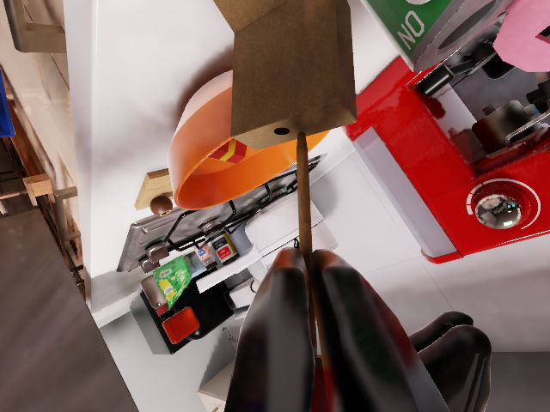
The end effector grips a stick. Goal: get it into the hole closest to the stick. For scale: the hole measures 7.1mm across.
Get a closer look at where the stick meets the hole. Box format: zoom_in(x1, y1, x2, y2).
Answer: zoom_in(240, 100, 350, 210)
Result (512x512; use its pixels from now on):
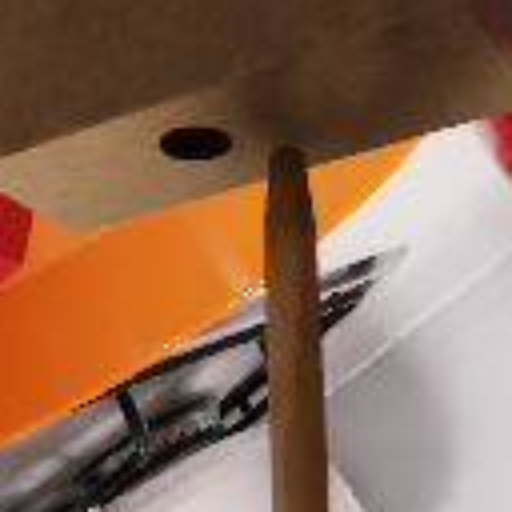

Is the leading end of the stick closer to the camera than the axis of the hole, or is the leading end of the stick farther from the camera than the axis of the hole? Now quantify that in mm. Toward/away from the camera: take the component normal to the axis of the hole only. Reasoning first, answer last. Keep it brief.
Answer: Leading end at x=286, y=148, hole at x=195, y=144
Gap along the axis ≈ 1.1 mm
Pushed straight in, it lands at x=286, y=138
Its miss has a component of 3.3 px closer to the camera
Scale that way ≈ 4.94 px/mm
Offset = 3.3 / 4.94 = 0.7 mm
Answer: closer, 0.7 mm

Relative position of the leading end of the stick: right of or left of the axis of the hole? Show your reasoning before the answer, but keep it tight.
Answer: Leading end at x=286, y=148, hole at x=195, y=144
Gap along the axis ≈ 1.1 mm
Pushed straight in, it lands at x=286, y=138
Its miss has a component of 90.9 px right
Scale that way ≈ 10.6 px/mm
Offset = 90.9 / 10.6 = 8.6 mm
Answer: right

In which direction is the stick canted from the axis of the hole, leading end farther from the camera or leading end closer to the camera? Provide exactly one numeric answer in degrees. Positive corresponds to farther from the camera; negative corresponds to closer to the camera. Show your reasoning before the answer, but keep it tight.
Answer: If it were straight, the stick would be seen about 64° from end-on
It's seen about 60° from end-on
Its tail end leans 64 - 60 = 4° closer to the camera, so its leading end points farther from the camera
Answer: +4
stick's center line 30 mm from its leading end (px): x=298, y=454
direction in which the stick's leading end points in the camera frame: [-0.01, -0.96, 0.27]
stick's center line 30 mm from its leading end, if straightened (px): x=292, y=460
